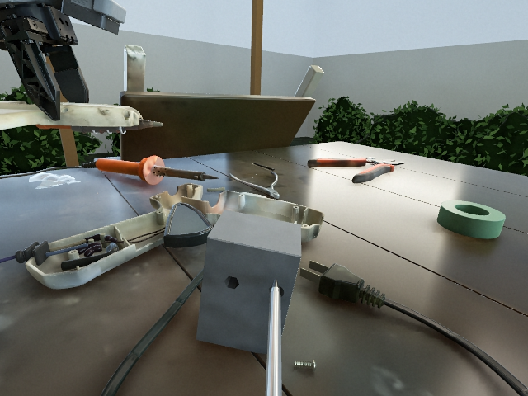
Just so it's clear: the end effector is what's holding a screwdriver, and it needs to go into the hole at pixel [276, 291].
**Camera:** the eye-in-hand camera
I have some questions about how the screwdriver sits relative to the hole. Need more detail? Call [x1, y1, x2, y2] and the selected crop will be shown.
[240, 240, 340, 340]
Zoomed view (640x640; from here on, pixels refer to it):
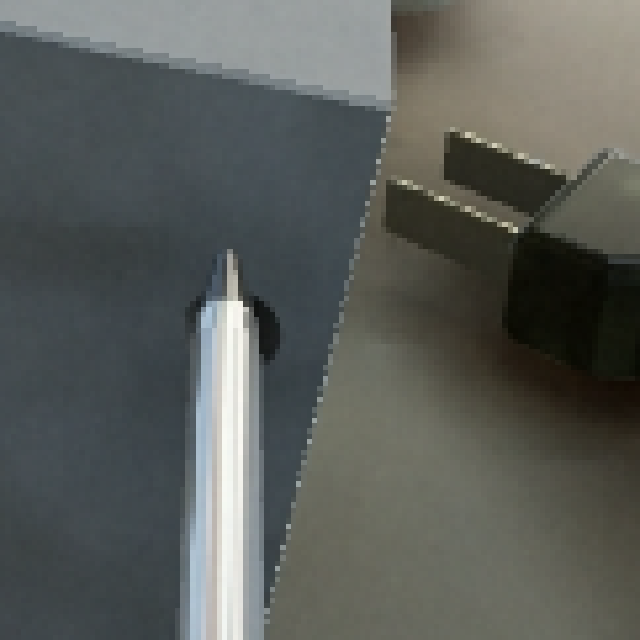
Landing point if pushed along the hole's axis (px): (229,232)
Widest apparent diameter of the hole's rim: 103 px
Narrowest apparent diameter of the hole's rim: 84 px
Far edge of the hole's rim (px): (225,374)
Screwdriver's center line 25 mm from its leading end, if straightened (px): (192,539)
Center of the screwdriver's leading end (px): (226,255)
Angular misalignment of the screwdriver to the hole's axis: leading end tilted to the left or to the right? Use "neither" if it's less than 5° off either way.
neither
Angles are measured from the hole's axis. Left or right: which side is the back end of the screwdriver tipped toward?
Right
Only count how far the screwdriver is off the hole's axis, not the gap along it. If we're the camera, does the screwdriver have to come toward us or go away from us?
away from us
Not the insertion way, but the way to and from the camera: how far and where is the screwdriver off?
8.0 mm too close to the camera
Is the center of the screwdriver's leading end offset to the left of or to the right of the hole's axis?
Left
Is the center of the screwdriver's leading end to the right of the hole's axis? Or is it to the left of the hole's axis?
Left
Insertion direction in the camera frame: [0.11, -0.34, 0.94]
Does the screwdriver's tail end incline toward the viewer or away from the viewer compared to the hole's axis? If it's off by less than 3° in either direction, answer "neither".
neither
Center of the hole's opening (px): (230,332)
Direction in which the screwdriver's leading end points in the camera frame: [0.04, -0.36, 0.93]
